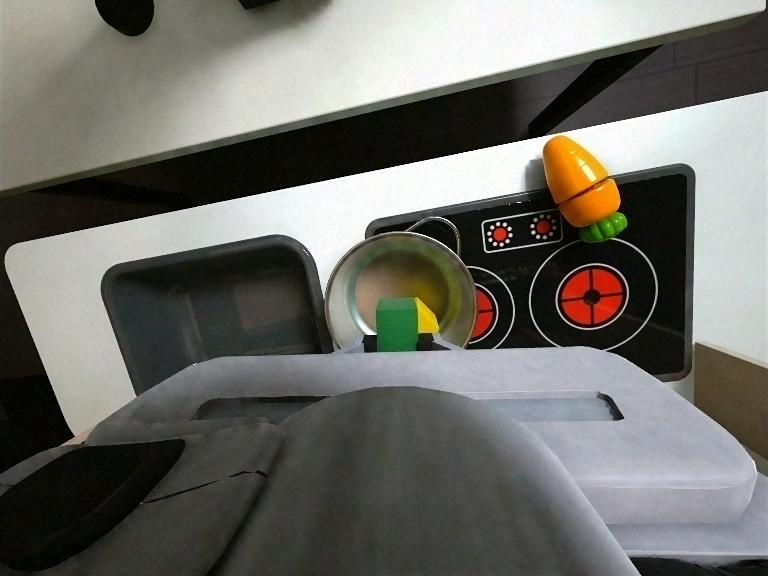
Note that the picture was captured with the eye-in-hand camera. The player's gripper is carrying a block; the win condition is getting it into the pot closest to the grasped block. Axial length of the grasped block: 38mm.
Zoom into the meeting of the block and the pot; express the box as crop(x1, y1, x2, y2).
crop(270, 200, 520, 450)
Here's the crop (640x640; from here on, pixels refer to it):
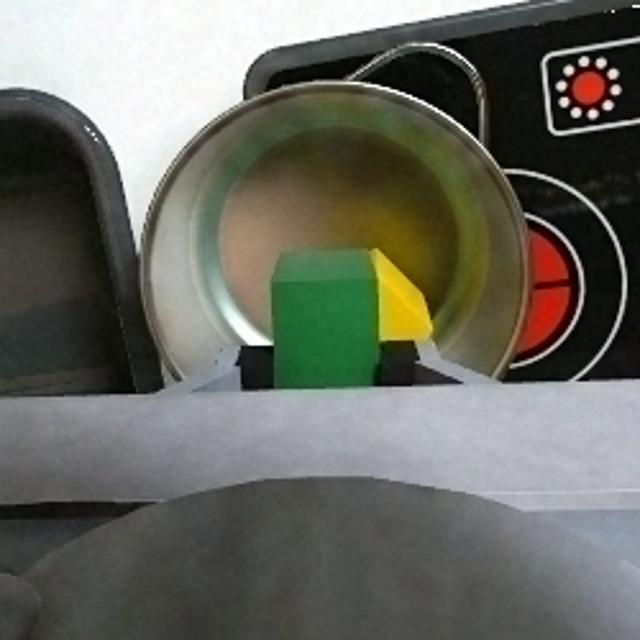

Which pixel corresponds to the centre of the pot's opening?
(330, 282)

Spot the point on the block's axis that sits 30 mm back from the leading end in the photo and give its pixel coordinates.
(326, 344)

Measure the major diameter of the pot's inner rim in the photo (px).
376 px

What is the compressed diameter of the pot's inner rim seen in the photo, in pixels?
361 px

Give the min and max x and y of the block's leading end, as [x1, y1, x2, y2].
[279, 248, 372, 372]

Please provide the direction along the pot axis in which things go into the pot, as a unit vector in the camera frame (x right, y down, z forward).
[0.10, -0.18, 0.98]

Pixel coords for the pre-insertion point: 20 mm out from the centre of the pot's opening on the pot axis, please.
(327, 301)

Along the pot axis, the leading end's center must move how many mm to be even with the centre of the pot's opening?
Can't tell exactly at this size: about 0 to 10 mm. A closer look would settle it.

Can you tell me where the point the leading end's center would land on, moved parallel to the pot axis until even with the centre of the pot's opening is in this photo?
(327, 305)

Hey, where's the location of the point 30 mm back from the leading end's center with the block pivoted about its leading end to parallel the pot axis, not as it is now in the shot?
(320, 347)

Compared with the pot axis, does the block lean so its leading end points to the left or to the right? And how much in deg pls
left, 3°

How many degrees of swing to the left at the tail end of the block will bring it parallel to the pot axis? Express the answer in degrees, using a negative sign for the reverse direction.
3

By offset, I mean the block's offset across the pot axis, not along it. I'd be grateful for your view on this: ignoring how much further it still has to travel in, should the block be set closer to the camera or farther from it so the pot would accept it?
closer

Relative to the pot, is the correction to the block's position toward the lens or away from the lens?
Toward the lens

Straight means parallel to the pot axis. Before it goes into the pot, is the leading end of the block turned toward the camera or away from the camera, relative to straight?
away

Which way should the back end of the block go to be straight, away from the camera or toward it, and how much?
Away from the camera, 2 degrees.
